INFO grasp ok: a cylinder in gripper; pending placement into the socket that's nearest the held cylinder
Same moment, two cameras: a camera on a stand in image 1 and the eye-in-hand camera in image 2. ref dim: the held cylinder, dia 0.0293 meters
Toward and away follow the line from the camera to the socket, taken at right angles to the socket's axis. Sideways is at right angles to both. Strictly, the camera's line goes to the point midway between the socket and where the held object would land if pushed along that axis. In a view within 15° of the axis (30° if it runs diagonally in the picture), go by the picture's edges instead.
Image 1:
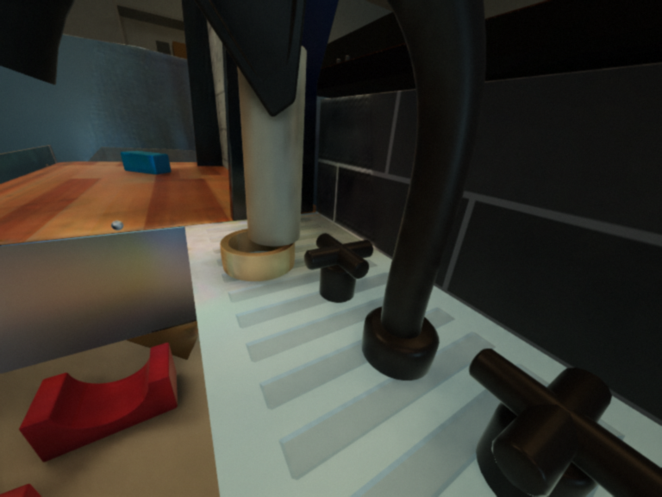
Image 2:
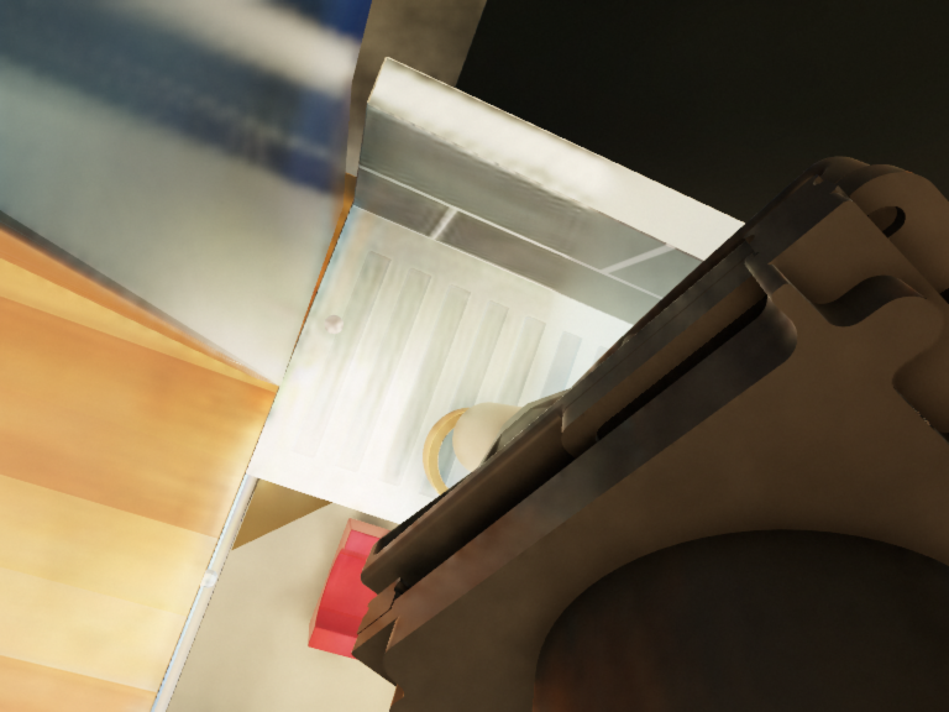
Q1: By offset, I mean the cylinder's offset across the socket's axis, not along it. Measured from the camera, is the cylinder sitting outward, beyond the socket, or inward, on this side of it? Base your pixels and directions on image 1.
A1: Outward
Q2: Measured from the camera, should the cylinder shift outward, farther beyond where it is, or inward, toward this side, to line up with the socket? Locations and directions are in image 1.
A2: Inward
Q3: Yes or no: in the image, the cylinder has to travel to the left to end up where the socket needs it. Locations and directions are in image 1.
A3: Yes
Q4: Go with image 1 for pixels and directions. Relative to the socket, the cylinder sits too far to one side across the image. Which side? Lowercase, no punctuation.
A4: right
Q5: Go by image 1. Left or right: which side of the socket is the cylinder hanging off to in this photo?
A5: right
